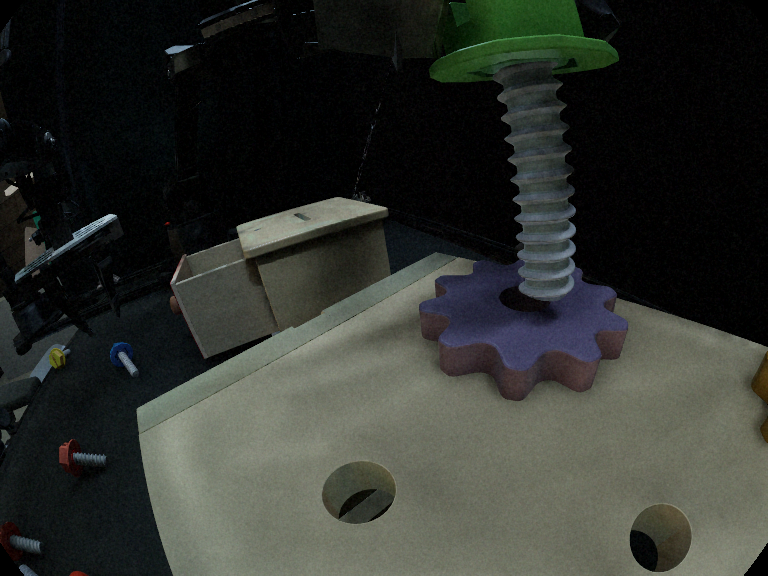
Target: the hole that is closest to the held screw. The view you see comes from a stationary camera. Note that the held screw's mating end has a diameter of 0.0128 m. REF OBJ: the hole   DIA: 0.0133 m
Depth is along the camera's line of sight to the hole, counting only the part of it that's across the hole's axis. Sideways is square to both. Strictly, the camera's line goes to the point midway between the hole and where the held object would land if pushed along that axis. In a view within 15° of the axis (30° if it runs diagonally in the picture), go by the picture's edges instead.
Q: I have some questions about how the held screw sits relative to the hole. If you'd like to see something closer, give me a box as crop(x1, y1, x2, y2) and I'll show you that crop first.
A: crop(330, 40, 740, 450)
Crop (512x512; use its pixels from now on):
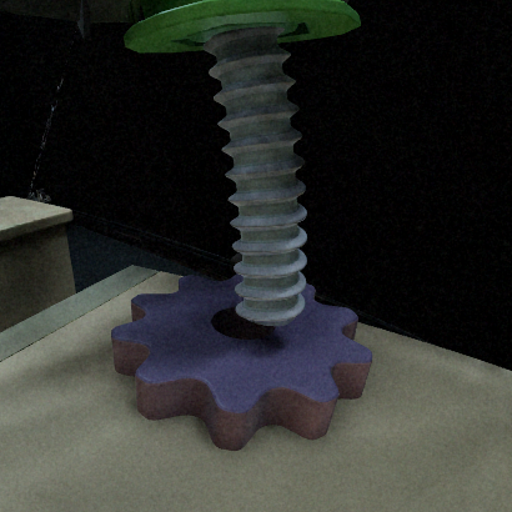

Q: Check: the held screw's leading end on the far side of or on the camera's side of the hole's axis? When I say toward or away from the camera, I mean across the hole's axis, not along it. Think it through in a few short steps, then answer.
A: Bottom at [265, 314], hole at [243, 321]
Gap along the axis ≈ 5.7 mm
Pushed straight in, it lands at [262, 342]
Its miss has a component of 19.0 px towards the camera
Scale that way ≈ 2.62 px/mm
Offset = 19.0 / 2.62 = 7.3 mm
Answer: camera's side

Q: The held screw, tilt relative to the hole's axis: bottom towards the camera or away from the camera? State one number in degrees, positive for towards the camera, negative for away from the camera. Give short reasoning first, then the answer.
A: If it were straight, the held screw would be seen about 62° from end-on
It's seen about 59° from end-on
Its top leans 62 - 59 = 3° towards the camera, so its bottom points away from the camera
Answer: -3
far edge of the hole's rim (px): [245, 306]
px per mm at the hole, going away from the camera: 2.4
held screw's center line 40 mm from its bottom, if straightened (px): [265, 76]
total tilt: 5 degrees
